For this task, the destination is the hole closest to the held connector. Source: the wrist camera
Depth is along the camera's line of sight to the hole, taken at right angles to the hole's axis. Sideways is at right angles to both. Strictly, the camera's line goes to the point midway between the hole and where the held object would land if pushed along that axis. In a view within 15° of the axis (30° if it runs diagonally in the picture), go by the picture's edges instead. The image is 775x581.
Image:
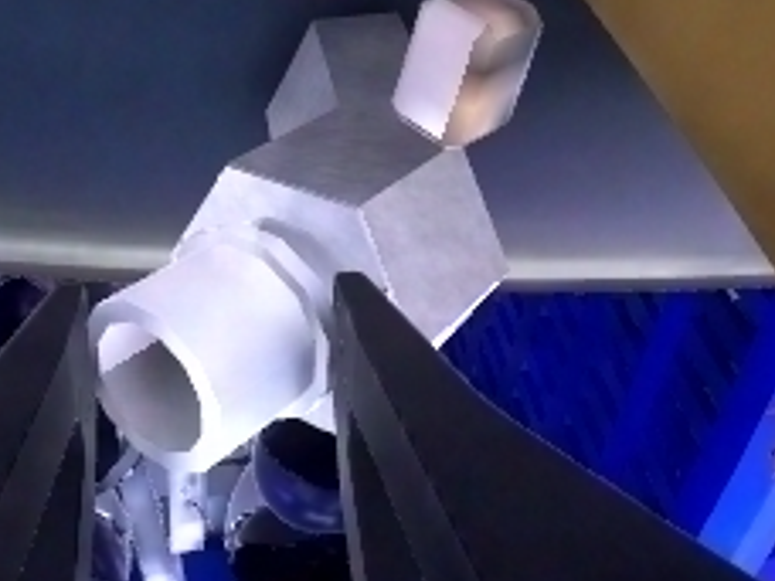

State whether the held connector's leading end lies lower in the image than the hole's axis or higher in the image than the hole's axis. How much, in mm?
0.3 mm higher
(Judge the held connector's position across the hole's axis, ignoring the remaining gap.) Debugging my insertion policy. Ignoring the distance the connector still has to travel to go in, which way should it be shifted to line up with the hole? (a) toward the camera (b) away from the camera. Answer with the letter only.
b
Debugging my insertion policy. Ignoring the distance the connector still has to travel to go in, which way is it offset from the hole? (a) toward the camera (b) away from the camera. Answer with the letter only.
a
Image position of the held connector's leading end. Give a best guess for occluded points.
(258, 318)
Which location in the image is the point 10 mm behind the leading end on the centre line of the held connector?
(197, 358)
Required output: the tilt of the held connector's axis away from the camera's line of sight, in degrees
51
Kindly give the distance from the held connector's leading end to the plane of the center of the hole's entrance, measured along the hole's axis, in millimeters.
17.0
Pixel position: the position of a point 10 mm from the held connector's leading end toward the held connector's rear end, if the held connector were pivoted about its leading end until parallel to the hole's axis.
(201, 356)
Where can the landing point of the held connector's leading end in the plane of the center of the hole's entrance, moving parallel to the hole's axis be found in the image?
(342, 261)
